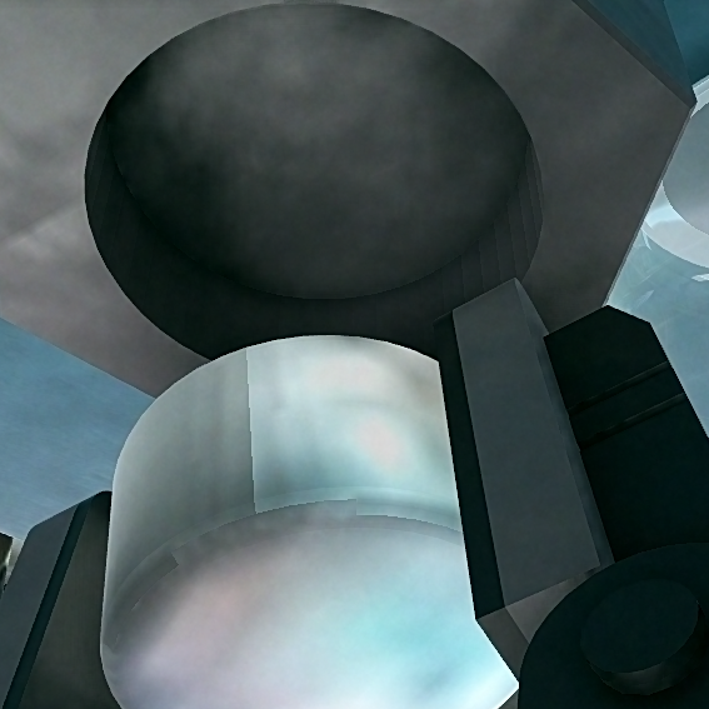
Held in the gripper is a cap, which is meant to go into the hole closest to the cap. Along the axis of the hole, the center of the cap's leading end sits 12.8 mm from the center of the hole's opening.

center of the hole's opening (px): x=315, y=222
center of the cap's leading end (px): x=311, y=479
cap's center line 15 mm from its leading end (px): x=330, y=625
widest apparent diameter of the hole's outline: 460 px
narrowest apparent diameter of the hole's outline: 379 px
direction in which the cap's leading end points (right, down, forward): [-0.12, -0.71, 0.70]
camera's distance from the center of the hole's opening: 9.2 cm
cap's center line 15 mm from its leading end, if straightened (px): x=306, y=636
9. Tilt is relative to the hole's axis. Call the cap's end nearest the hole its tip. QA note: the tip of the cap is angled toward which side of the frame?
Left
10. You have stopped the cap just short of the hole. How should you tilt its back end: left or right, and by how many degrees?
Left, 7°
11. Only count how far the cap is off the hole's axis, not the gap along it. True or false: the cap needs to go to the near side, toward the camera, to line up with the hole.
True
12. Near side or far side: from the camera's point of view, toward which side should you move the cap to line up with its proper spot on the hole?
Near side
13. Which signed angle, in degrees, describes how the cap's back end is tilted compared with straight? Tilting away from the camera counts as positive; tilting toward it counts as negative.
-5°
